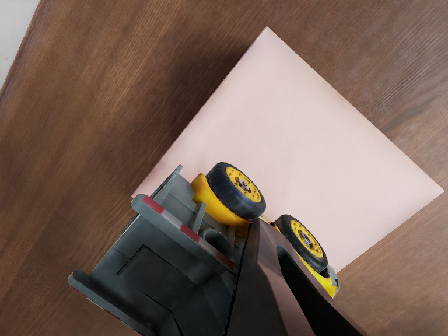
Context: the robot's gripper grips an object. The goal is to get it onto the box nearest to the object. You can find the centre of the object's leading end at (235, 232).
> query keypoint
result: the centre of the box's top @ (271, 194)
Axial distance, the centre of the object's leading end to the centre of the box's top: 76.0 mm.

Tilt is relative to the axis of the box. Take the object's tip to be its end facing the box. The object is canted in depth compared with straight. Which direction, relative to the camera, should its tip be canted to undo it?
Away from the camera
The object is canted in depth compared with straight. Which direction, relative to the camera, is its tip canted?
Toward the camera
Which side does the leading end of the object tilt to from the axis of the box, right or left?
Left
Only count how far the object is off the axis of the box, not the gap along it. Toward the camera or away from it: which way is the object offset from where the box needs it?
Toward
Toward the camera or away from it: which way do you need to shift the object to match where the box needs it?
Away
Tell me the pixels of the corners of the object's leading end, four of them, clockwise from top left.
(234, 164), (309, 228), (235, 289), (166, 236)
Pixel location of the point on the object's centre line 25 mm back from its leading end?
(232, 261)
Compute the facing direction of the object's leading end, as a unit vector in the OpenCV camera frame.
[0.09, -0.34, 0.94]
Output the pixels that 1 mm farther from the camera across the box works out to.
1.1
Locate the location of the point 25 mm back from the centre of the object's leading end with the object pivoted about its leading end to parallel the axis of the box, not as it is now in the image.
(228, 257)
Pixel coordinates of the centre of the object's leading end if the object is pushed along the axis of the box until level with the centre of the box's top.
(246, 188)
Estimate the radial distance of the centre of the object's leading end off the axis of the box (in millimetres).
21
